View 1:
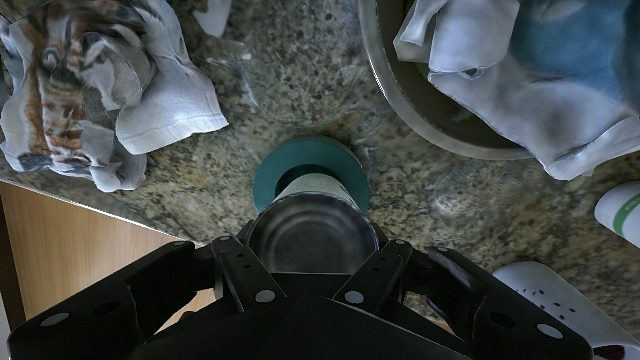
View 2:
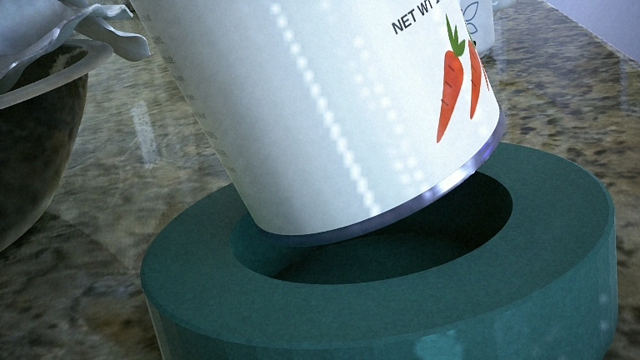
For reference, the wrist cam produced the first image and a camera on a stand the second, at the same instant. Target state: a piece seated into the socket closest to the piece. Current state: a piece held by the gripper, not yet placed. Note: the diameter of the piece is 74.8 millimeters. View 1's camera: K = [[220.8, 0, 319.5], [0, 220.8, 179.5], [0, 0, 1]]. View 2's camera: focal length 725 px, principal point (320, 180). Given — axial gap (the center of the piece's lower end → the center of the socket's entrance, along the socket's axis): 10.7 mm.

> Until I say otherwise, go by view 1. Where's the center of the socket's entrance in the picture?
(310, 198)

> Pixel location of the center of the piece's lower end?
(315, 208)

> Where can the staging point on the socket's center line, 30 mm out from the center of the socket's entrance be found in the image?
(308, 212)

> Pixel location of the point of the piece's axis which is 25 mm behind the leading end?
(315, 215)

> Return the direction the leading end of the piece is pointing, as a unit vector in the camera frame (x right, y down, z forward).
[0.00, -0.12, 0.99]

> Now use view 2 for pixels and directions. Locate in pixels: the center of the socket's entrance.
(367, 213)

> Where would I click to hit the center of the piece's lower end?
(375, 165)

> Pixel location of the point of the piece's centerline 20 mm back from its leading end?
(345, 103)

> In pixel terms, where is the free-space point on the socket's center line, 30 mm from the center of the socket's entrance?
(350, 108)

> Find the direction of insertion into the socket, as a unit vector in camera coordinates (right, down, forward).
[0.17, 0.92, 0.34]

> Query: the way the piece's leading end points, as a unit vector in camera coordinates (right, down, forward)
[0.43, 0.83, 0.36]

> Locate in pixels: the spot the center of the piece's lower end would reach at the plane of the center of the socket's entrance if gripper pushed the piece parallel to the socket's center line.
(380, 200)

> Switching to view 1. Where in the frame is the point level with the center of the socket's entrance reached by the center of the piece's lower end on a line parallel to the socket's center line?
(316, 203)

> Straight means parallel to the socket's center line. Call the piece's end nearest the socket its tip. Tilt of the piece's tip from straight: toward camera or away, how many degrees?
Away, 15.7°

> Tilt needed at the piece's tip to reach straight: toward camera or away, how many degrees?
Toward, 15.7°

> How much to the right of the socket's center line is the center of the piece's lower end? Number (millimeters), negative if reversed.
7

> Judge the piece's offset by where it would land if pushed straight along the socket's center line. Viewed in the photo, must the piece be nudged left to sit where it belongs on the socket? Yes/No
Yes

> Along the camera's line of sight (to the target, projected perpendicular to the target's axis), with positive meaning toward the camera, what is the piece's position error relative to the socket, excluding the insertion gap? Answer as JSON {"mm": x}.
{"mm": -5}

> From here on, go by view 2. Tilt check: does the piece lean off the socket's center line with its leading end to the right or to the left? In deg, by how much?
right, 15.5°

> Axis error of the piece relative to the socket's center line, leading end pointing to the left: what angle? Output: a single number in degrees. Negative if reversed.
-15.5

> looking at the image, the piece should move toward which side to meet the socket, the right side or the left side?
the left side
